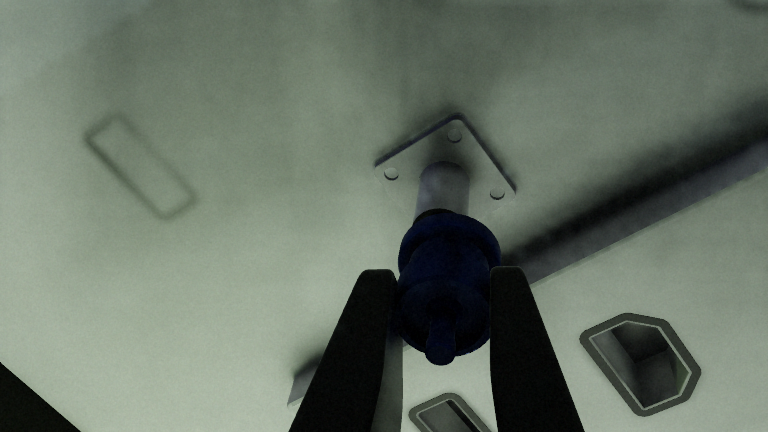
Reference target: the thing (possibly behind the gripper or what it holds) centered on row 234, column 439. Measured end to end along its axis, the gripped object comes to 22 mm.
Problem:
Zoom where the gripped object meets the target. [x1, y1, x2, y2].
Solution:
[320, 160, 540, 380]
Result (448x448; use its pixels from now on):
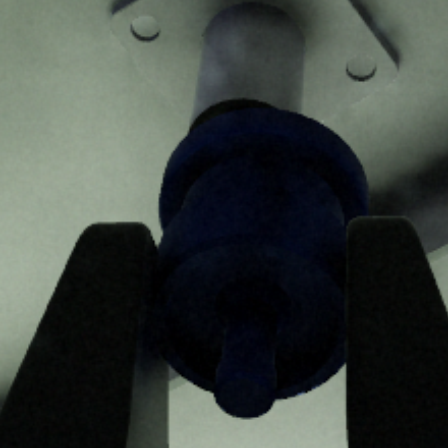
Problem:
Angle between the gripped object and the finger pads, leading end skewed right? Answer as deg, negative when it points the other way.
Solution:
0
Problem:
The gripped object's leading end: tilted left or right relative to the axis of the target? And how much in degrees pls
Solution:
Right, 1°
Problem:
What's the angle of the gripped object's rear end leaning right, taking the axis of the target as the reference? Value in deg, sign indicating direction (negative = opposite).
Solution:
-1
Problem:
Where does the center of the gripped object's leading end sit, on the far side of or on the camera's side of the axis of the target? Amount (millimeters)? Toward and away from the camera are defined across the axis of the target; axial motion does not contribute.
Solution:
Camera's side, 0.2 mm
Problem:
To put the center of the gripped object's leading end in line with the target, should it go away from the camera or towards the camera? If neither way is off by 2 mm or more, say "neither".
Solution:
neither
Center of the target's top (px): (243, 152)
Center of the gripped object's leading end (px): (265, 192)
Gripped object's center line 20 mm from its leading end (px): (246, 378)
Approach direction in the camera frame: [0.11, -0.52, 0.85]
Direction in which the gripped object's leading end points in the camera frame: [0.12, -0.52, 0.85]
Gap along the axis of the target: 5.2 mm
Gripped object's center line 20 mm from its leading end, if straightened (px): (251, 380)
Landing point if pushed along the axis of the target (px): (268, 152)
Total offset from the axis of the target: 1.8 mm
